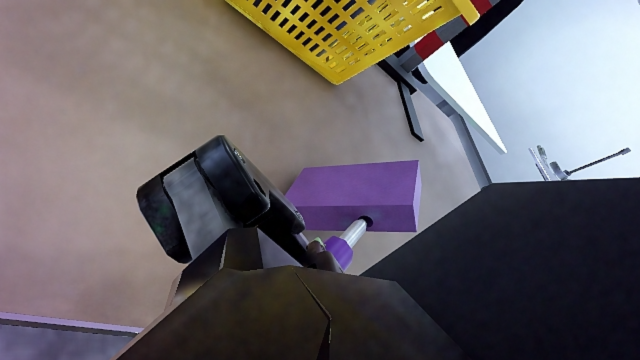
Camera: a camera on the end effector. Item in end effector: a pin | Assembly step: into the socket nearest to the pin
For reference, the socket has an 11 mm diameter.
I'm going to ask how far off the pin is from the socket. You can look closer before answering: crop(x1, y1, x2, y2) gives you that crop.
crop(310, 180, 410, 280)
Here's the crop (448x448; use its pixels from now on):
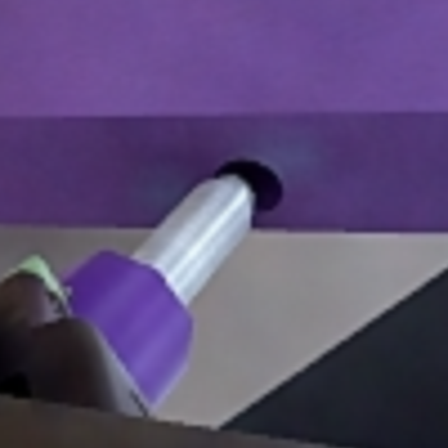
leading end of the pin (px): [235, 193]
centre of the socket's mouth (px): [248, 186]
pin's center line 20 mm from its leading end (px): [179, 256]
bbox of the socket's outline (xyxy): [214, 159, 283, 213]
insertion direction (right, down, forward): [0.31, -0.54, 0.78]
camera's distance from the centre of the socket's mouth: 22.5 cm
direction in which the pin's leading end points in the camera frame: [0.51, -0.34, 0.79]
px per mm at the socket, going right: 6.4
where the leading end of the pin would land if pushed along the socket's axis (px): [243, 168]

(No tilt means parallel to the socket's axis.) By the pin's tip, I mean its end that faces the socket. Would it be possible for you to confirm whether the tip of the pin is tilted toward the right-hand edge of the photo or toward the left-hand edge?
It is tilted toward the right-hand edge.

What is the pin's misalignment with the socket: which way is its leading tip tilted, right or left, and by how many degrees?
Right, 14 degrees

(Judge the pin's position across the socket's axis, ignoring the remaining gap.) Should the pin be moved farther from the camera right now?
Yes

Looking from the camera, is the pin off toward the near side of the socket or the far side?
Near side

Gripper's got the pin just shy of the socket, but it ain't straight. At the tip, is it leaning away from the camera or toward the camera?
Away

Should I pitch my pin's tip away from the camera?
No.

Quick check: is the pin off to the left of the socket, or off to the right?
It's off to the left.

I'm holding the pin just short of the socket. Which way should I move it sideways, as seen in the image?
Right.
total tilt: 16°
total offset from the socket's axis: 4 mm
